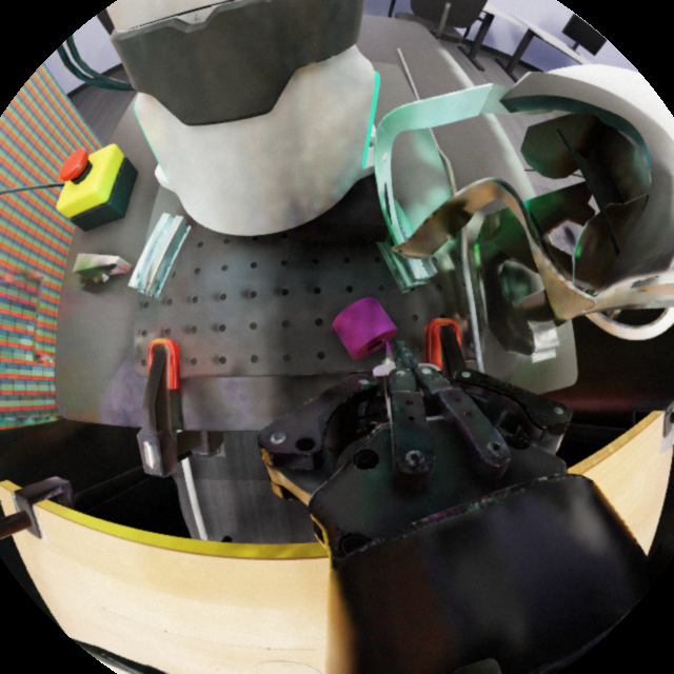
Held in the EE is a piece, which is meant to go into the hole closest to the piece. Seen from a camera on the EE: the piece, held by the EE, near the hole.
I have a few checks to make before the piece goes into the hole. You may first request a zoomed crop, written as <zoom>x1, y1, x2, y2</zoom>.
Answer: <zoom>330, 300, 440, 410</zoom>
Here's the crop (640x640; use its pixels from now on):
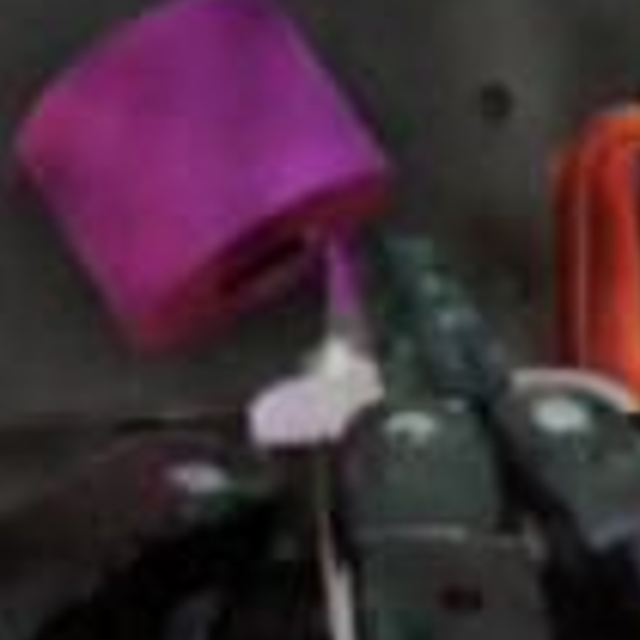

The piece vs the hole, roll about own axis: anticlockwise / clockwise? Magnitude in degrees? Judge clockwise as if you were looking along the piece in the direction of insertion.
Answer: Hard to tell from this view: probably between 18° clockwise and 10° anticlockwise. A closer look or another angle would help.

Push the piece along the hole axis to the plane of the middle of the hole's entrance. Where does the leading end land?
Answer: (263,258)

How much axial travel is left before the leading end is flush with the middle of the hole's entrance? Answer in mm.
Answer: 11.8 mm

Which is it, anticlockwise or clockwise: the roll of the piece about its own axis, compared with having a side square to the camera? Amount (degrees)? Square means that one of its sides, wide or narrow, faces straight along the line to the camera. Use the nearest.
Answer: Unclear from this view: probably between 40° clockwise and 13° clockwise. I'd look again from closer, or from another side.

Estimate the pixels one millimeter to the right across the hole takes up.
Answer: 8.7

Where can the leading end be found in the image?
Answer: (319,344)

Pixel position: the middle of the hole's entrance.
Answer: (266,262)

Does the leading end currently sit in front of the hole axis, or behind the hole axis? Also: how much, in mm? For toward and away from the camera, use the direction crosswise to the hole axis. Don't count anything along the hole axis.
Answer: Unclear from this view: somewhere between 10.0 mm in front and 3.0 mm behind. A closer look or another angle would help.

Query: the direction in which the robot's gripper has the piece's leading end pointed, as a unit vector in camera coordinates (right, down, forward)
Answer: [-0.49, -0.81, 0.32]

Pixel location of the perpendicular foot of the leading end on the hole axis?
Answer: (321,347)

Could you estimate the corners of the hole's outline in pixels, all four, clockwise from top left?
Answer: (221,280), (315,225), (309,244), (218,297)

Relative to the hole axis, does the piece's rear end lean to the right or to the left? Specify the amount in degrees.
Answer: 0°

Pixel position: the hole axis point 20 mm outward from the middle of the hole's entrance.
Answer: (360,408)

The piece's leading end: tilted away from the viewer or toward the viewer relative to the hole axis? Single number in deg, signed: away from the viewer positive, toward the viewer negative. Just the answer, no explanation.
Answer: 0
